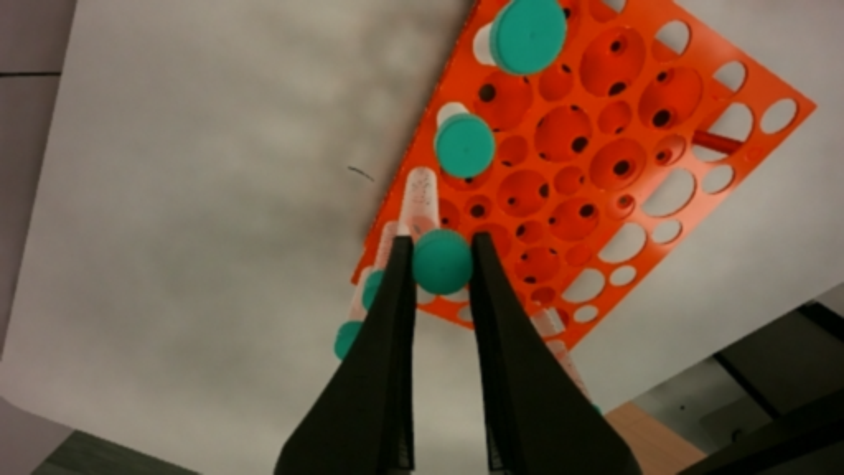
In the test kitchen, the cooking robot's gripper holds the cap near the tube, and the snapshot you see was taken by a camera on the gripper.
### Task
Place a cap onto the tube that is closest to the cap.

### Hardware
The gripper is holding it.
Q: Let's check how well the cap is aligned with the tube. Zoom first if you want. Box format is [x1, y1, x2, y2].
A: [350, 160, 520, 330]
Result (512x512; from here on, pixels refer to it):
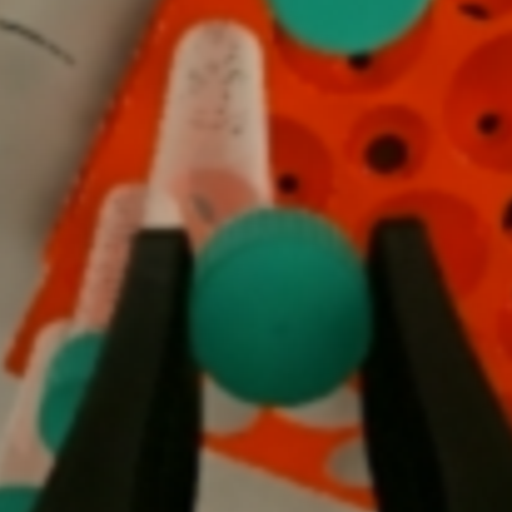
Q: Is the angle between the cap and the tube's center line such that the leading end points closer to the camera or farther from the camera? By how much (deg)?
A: 11° farther
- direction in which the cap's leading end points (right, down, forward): [0.05, -0.31, 0.95]
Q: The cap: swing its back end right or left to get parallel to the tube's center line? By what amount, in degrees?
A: 1° right
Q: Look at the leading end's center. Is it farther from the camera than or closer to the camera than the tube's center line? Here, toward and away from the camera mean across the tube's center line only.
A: farther
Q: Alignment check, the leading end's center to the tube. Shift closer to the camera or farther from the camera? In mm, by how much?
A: 1.9 mm closer
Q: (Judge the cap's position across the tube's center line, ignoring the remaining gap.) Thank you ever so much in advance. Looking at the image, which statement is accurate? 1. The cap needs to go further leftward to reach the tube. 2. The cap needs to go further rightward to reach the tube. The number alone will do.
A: 1
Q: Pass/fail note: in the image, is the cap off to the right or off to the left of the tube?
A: Off to the right
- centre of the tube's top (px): (207, 220)
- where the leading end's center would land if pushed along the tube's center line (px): (274, 233)
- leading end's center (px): (278, 292)
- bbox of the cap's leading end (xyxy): [188, 205, 368, 373]
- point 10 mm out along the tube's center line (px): (205, 259)
